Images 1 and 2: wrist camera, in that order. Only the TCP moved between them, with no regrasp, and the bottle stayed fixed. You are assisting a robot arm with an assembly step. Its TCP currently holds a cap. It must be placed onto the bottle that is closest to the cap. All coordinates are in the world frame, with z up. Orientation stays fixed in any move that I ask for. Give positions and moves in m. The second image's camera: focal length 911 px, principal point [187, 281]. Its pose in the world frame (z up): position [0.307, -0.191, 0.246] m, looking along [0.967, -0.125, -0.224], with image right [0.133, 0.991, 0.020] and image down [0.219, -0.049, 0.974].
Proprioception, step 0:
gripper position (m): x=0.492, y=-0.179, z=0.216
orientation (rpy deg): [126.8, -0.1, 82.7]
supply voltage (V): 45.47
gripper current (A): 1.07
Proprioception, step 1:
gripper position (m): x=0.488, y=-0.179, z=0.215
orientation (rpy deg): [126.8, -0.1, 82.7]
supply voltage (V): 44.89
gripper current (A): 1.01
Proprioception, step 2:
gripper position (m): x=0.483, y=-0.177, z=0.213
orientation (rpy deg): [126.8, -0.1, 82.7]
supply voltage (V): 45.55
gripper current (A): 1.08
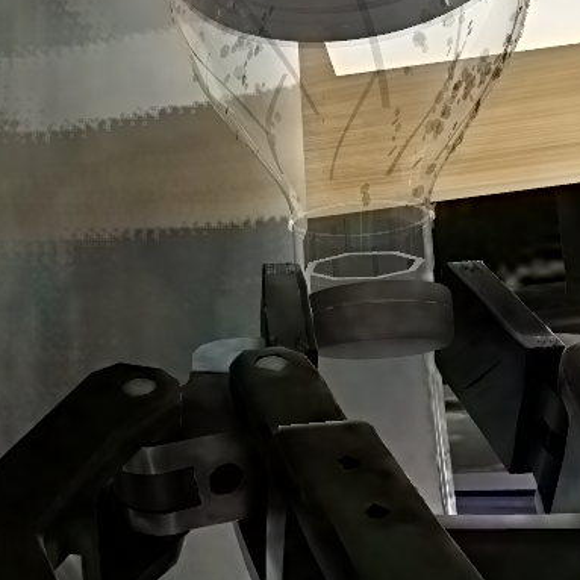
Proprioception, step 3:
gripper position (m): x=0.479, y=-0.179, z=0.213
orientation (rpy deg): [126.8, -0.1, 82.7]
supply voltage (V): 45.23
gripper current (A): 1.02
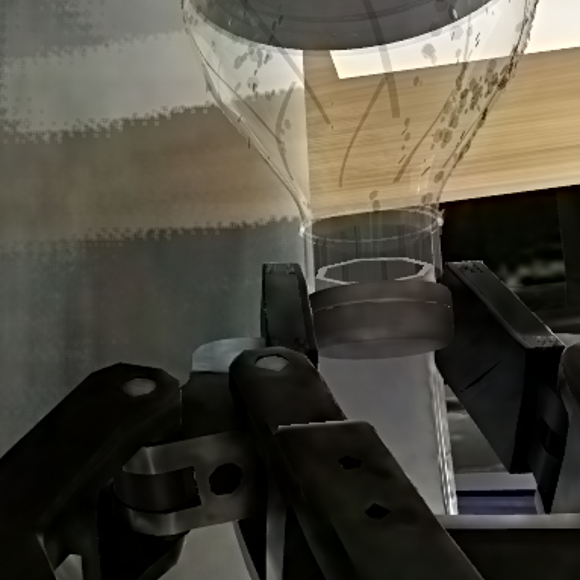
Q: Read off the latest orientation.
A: [126.8, -0.1, 82.7]
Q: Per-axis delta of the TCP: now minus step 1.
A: x=-0.009, y=0.000, z=-0.002
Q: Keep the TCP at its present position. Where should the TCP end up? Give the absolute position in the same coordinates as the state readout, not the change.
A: x=0.479, y=-0.179, z=0.213
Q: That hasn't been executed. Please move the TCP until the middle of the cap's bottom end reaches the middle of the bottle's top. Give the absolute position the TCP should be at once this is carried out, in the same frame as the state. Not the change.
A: x=0.477, y=-0.179, z=0.209
